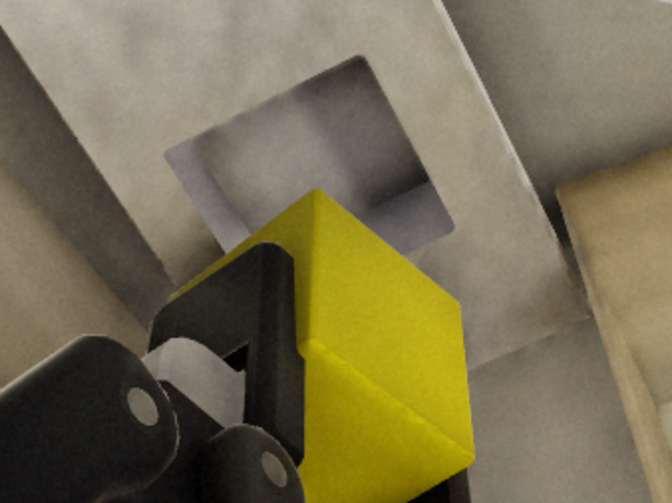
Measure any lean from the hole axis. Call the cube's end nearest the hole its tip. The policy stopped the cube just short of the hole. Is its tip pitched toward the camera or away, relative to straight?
Its tip is pitched toward the camera.
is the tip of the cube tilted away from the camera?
no
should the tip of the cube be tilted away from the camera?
yes
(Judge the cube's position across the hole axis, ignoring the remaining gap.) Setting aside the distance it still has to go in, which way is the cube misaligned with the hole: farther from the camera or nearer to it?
Farther
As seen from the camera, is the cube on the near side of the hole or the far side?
far
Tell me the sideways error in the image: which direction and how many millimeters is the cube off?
Left, 1 mm
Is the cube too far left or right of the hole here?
left
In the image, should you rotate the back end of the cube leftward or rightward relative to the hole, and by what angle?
Rightward, 4.7°
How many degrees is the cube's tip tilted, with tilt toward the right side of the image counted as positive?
4.7°
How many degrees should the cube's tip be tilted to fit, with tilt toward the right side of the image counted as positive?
-4.7°
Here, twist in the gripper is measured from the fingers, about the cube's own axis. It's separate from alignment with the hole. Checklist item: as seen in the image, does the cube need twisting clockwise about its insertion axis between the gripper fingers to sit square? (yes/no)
Yes
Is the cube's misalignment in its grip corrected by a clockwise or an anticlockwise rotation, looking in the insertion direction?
Clockwise
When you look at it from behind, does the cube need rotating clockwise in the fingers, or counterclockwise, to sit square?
clockwise
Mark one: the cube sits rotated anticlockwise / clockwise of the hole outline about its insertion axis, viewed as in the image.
anticlockwise
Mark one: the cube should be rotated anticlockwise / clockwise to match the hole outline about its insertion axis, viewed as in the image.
clockwise
